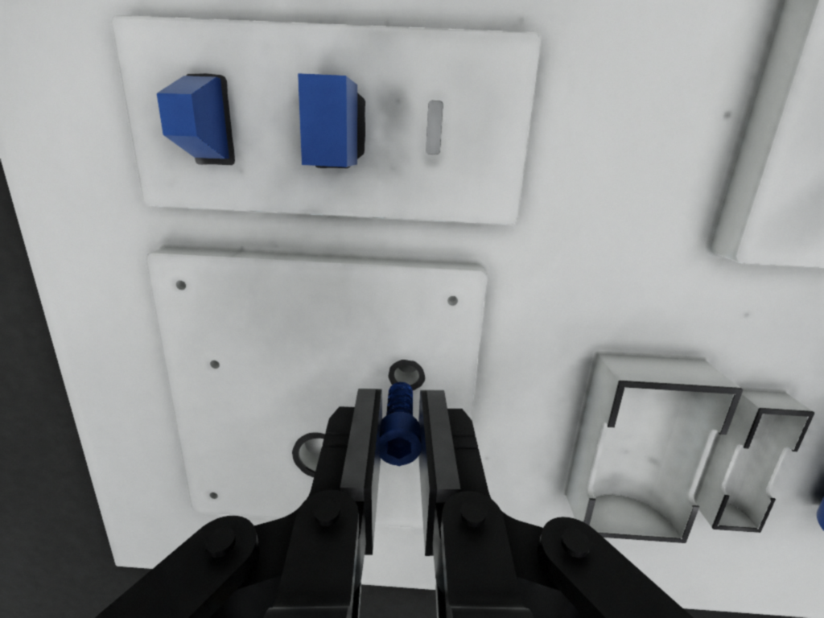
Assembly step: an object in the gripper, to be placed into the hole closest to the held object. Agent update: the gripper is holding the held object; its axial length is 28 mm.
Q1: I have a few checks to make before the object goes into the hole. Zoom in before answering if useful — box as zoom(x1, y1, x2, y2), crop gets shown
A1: zoom(330, 330, 470, 470)
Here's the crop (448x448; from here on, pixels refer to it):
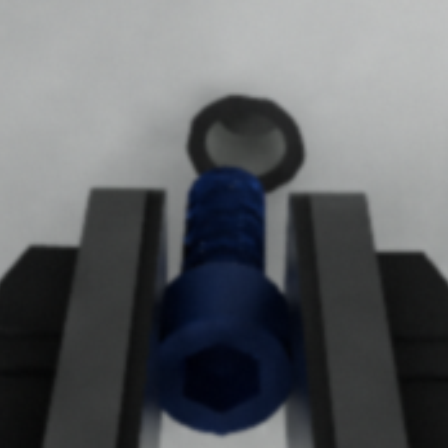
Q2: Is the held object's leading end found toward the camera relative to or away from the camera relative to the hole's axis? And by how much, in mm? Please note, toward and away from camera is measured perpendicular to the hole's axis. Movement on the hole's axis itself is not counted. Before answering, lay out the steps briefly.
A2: Leading end at (226, 196), hole at (245, 146)
Gap along the axis ≈ 7.7 mm
Pushed straight in, it lands at (231, 159)
Its miss has a component of 13.8 px away from the camera
Scale that way ≈ 7.94 px/mm
Offset = 13.8 / 7.94 = 1.7 mm
Answer: 1.7 mm away
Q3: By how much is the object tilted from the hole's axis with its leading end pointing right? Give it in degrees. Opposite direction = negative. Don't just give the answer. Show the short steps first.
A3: Leading end at (226, 196)
20 mm back along its center line: (224, 317)
If it were straight, that would be at (211, 313)
The difference has a component of 13.4 px right
At about 10.91 px/mm, that's 13.4 / 10.91 = 1.2 mm
Its back end leans asin(1.2 / 20) = 3° that way, so its leading end points left
Answer: -3
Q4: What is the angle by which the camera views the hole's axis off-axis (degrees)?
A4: 30
